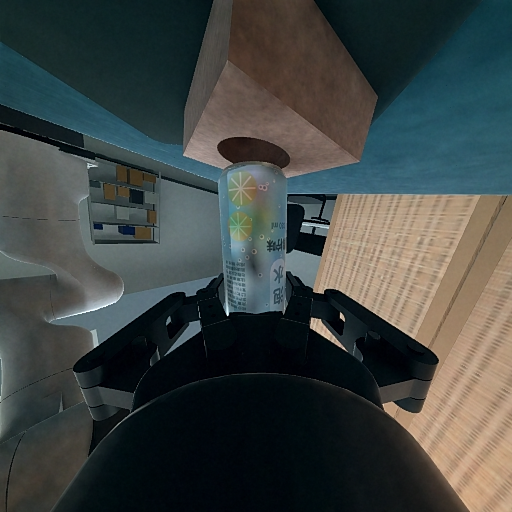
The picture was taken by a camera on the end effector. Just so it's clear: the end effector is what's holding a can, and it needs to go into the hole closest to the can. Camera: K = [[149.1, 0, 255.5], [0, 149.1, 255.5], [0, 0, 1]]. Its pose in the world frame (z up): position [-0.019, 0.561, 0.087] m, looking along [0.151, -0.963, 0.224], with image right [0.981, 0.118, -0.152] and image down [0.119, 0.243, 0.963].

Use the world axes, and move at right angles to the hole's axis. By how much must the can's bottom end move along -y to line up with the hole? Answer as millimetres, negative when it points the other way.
0.2

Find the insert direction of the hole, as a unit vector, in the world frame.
[0.00, 0.00, -1.00]

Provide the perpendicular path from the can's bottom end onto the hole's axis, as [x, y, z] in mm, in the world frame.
[-0.4, -0.2, 0.0]

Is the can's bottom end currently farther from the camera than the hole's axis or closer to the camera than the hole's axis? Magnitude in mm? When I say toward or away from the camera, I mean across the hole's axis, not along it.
0.2 mm closer

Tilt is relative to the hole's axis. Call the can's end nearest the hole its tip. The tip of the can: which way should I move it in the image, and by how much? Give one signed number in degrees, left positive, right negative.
-9.2°

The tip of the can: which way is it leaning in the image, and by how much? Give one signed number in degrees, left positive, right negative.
9.2°
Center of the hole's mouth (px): (254, 157)
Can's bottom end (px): (252, 173)
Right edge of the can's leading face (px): (282, 174)
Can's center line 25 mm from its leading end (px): (252, 206)
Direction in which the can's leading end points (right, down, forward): [-0.01, -0.98, -0.19]
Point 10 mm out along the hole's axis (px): (252, 171)
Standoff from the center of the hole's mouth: 11.7 mm
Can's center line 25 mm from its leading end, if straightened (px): (248, 205)
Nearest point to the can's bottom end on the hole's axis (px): (251, 173)
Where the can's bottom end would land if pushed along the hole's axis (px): (254, 157)
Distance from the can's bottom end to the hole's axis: 0.5 mm
